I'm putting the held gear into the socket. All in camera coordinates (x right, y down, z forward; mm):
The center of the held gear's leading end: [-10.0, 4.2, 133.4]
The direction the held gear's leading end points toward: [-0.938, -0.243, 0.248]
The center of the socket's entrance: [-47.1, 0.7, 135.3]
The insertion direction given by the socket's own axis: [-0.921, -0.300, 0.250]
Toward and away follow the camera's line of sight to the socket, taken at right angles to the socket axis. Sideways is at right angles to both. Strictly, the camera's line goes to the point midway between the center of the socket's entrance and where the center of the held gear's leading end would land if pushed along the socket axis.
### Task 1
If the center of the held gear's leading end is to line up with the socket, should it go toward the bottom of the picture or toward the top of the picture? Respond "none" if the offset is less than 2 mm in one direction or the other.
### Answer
down
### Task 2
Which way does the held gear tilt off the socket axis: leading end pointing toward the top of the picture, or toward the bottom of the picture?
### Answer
down
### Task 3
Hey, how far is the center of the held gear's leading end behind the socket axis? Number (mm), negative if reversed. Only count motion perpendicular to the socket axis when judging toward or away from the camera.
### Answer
6.5
